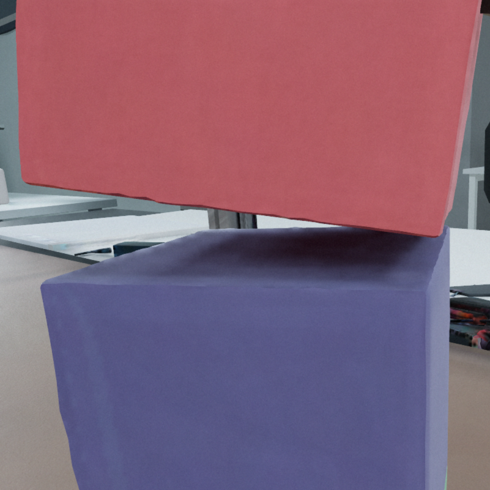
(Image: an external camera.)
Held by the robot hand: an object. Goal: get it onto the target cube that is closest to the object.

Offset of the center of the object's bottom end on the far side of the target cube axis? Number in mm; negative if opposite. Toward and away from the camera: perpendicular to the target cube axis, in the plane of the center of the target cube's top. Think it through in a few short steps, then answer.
Leading end at [279, 202], target cube at [280, 247]
Gap along the axis ≈ 8.1 mm
Pushed straight on, it lands at [281, 247]
Its miss has a component of 0.2 px nearer to the camera
Scale that way ≈ 0.9 px/mm
Offset = 0.2 / 0.9 = 0.2 mm
Final answer: -0.2
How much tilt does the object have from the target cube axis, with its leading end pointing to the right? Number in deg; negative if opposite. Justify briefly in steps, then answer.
Leading end at [279, 202]
30 mm back along its center line: [295, 22]
If it were straight, that would be at [268, 20]
The difference has a component of 27.1 px to the right
At about 5.97 px/mm, that's 27.1 / 5.97 = 4.5 mm
Its rear end leans asin(4.5 / 30) = 9° that way, so its leading end points to the left
Final answer: -9
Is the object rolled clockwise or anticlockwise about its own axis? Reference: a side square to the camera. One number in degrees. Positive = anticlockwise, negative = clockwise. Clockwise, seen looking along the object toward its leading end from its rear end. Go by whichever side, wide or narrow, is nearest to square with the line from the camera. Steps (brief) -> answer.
Across its leading end, its midline runs from [129, 183] to [447, 224]
Square to the camera, that would run from [109, 184] to [441, 219]
So it's rolled about 17° clockwise
Final answer: -17
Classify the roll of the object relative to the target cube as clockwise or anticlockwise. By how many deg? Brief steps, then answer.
Across its leading end, its midline runs from [129, 183] to [447, 224]
Matched to the target cube, that would run from [131, 183] to [447, 224]
So it's rolled about 1° anticlockwise
Final answer: 1° anticlockwise
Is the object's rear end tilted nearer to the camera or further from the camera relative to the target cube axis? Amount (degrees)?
1° further
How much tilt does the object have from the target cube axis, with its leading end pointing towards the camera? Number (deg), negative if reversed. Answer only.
1
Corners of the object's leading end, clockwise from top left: [18, 185], [196, 182], [450, 214], [442, 241]
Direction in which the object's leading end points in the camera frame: [-0.11, 0.96, 0.25]
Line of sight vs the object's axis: 86°
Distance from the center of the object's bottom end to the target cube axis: 0.3 mm
